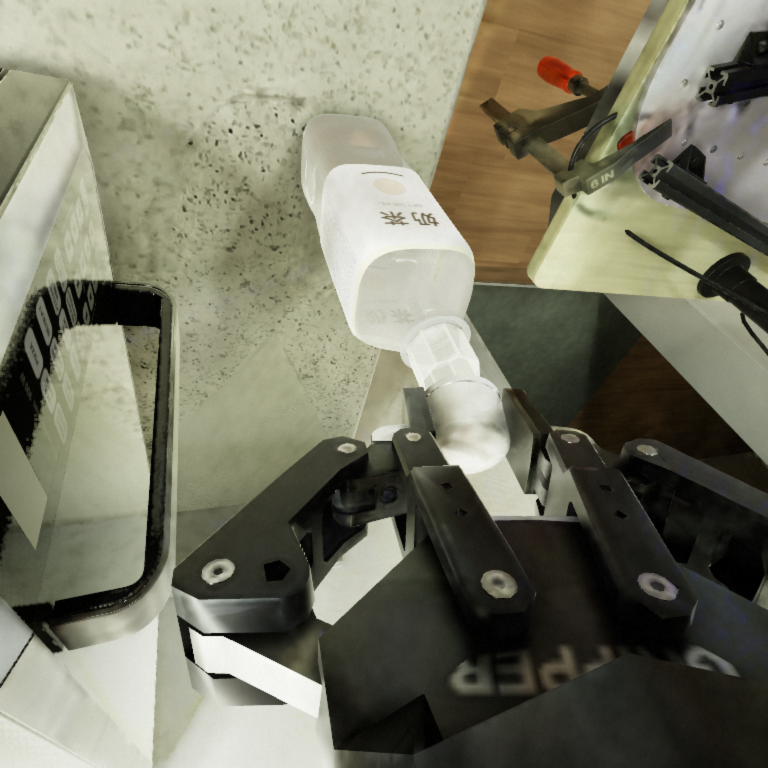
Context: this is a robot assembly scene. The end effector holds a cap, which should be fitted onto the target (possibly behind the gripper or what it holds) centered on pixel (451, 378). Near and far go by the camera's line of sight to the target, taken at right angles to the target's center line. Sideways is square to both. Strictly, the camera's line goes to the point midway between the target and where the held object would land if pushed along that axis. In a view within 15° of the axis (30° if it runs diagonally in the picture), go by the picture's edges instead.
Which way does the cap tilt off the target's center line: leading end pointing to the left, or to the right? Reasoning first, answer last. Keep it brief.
Leading end at (459, 403)
20 mm back along its center line: (466, 446)
If it were straight, that would be at (480, 446)
The difference has a component of 12.7 px to the left
At about 2.86 px/mm, that's 12.7 / 2.86 = 4.4 mm
Its tail end leans asin(4.4 / 20) = 13° that way, so its leading end points to the right
=> right
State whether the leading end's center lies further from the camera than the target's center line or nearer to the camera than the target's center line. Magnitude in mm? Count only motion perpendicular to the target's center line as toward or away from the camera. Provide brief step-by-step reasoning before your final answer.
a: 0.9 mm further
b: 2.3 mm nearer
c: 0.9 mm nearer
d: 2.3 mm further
Leading end at (459, 403), target at (451, 378)
Gap along the axis ≈ 13.9 mm
Pushed straight on, it lands at (446, 376)
Its miss has a component of 3.5 px nearer to the camera
Scale that way ≈ 1.49 px/mm
Offset = 3.5 / 1.49 = 2.3 mm
=> b
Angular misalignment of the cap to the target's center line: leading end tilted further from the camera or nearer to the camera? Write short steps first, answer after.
Leading end at (459, 403)
20 mm back along its center line: (466, 446)
If it were straight, that would be at (480, 446)
The difference has a component of 4.2 px nearer to the camera
At about 1.36 px/mm, that's 4.2 / 1.36 = 3.1 mm
Its tail end leans asin(3.1 / 20) = 9° that way, so its leading end points further from the camera
=> further
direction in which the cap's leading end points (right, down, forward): [0.00, -0.72, 0.70]
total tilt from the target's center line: 16°
